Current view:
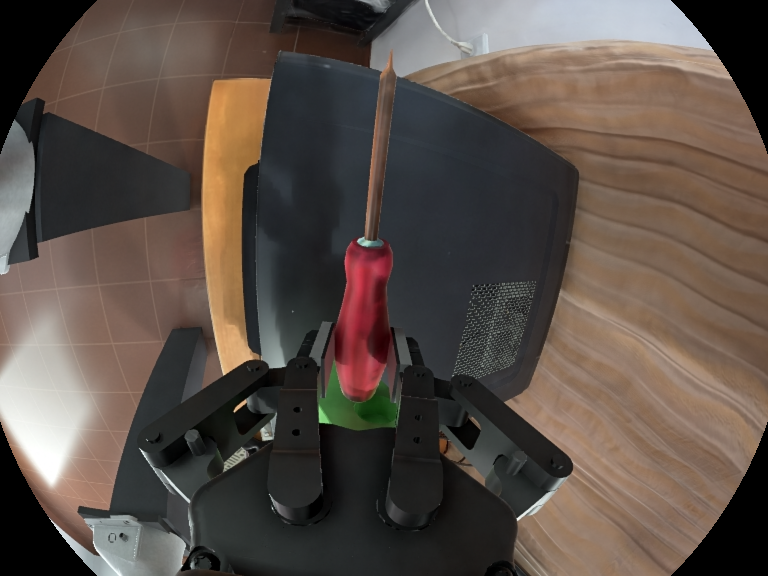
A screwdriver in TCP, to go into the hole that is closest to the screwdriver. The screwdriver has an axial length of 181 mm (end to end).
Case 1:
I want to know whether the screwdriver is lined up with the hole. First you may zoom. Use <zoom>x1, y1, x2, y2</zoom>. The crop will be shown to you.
<zoom>240, 220, 460, 440</zoom>
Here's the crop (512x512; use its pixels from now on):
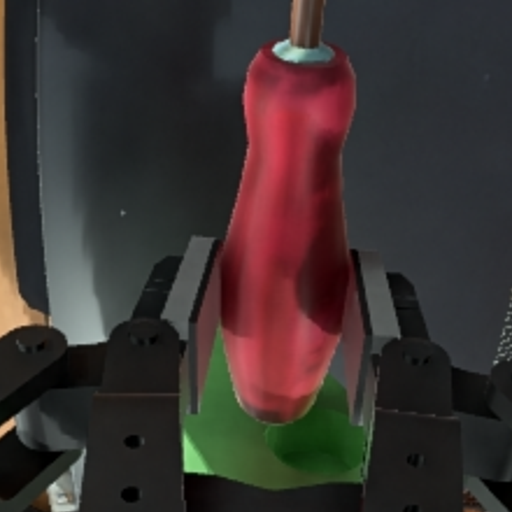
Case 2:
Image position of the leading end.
(274, 403)
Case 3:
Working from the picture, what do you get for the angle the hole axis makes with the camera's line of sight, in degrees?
50 degrees
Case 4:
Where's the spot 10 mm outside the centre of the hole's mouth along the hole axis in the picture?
(323, 409)
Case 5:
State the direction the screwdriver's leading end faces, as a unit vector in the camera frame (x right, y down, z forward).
[-0.11, 0.87, 0.48]
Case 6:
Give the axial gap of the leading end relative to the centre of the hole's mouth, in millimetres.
4.8 mm
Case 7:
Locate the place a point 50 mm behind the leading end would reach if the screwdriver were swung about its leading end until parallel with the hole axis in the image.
(293, 235)
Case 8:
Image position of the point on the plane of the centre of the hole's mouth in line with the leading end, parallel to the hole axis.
(273, 417)
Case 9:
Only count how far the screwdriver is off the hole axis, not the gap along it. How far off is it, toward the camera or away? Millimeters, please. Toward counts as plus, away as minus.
-6.9 mm
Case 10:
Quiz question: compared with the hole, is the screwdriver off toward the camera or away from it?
Away from it
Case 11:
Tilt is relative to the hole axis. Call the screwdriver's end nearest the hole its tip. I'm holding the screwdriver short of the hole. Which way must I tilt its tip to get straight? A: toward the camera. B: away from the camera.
A
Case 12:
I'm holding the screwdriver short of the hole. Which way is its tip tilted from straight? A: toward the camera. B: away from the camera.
B
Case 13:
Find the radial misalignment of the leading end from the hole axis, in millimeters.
14.5 mm
